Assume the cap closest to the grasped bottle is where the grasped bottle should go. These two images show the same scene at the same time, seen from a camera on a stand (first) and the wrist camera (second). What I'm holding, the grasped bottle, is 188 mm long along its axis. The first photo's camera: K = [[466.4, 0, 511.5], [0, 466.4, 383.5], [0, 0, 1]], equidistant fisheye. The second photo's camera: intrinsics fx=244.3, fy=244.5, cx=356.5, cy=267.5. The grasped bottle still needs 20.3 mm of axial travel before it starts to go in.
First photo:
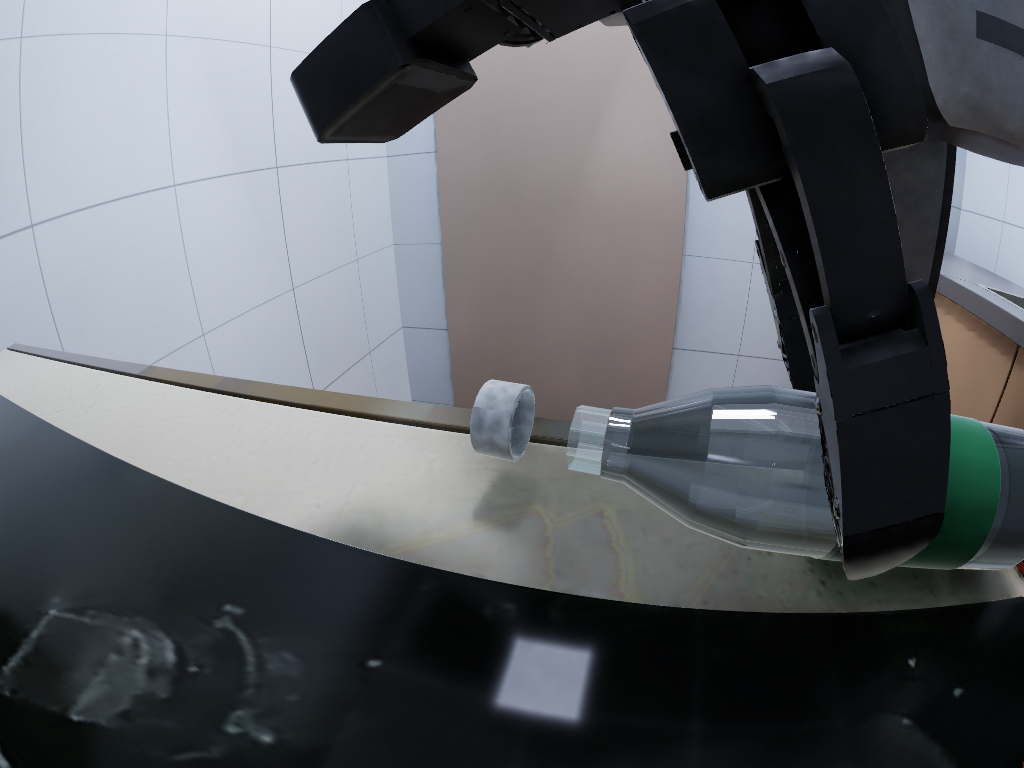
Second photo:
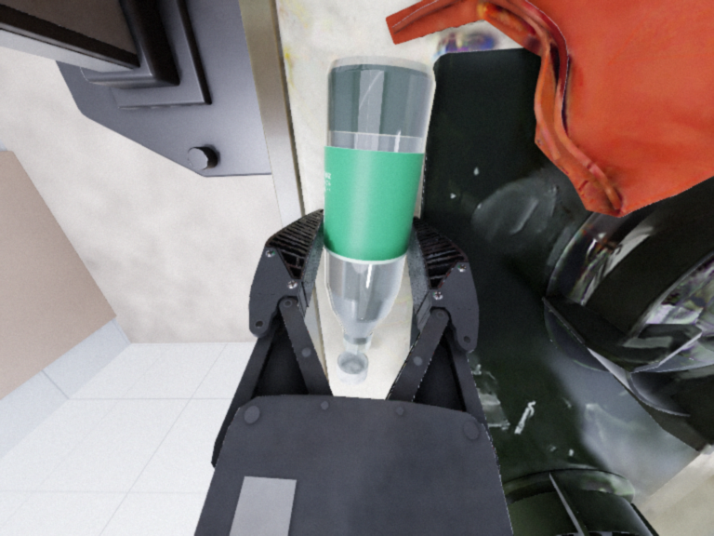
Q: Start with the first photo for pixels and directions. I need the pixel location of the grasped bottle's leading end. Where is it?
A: (574, 436)

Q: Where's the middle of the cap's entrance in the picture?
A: (522, 423)

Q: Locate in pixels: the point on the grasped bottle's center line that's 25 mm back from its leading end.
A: (644, 448)

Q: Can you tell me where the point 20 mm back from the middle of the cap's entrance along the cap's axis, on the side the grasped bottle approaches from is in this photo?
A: (575, 433)

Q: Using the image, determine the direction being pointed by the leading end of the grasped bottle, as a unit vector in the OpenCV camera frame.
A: [-0.93, -0.14, 0.33]

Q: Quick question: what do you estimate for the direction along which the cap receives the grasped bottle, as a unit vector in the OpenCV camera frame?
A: [-0.93, -0.15, 0.33]

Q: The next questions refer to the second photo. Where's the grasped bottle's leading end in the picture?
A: (356, 344)

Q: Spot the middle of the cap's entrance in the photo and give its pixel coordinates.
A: (353, 360)

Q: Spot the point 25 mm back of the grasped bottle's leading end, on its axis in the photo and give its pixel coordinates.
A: (358, 322)

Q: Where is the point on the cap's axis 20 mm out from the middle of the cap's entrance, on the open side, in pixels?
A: (354, 344)

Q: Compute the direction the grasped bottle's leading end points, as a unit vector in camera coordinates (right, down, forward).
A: [-0.07, 0.88, 0.47]

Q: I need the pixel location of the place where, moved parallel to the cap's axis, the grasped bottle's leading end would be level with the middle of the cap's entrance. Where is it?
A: (355, 360)

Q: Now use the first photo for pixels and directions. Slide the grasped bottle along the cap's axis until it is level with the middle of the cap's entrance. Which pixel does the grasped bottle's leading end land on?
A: (521, 426)

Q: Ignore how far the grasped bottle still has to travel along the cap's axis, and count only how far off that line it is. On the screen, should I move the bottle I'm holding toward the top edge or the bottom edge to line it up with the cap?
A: top

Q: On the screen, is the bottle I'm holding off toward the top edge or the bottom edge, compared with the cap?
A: bottom

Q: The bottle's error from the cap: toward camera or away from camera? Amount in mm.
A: Toward camera, 1.5 mm.

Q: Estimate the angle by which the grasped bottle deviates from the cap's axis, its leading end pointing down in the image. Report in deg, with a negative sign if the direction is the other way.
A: 0
